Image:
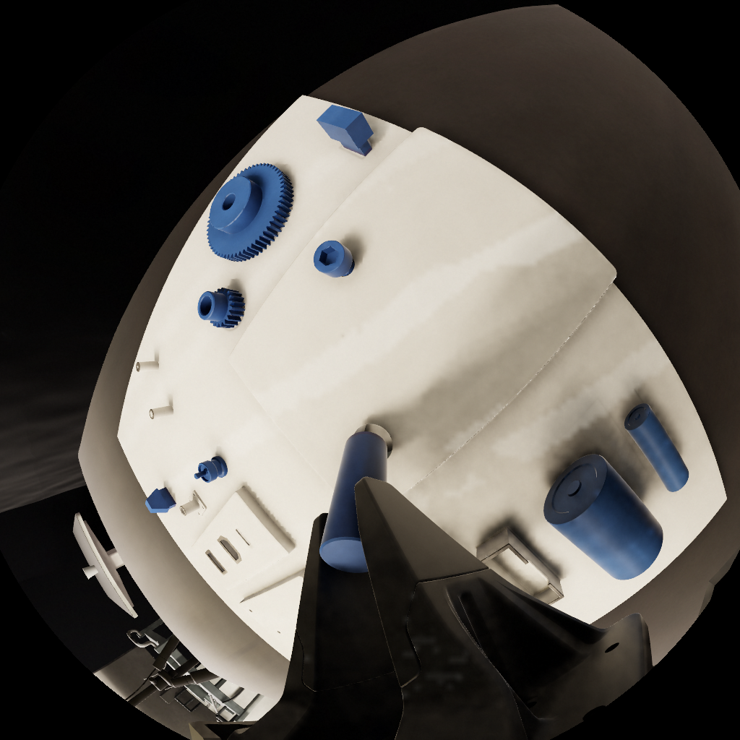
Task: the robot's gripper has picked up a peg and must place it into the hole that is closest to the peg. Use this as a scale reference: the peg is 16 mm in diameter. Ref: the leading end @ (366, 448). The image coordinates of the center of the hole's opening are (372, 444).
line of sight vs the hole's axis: 26°
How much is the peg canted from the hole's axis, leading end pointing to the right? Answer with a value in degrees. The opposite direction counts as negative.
-15
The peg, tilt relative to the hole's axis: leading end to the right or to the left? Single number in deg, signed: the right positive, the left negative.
-15
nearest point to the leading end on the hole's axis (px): (365, 449)
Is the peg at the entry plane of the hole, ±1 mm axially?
no
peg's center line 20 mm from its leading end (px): (361, 483)
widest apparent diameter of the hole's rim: 42 px
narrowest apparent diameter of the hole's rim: 37 px
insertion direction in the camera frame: [0.33, -0.06, 0.94]
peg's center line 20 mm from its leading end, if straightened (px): (344, 468)
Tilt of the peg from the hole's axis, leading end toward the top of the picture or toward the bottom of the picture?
up
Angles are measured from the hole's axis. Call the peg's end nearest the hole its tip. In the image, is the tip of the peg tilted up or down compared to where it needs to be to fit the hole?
up
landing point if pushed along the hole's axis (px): (372, 443)
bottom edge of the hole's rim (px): (372, 463)
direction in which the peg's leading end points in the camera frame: [0.06, -0.31, 0.95]
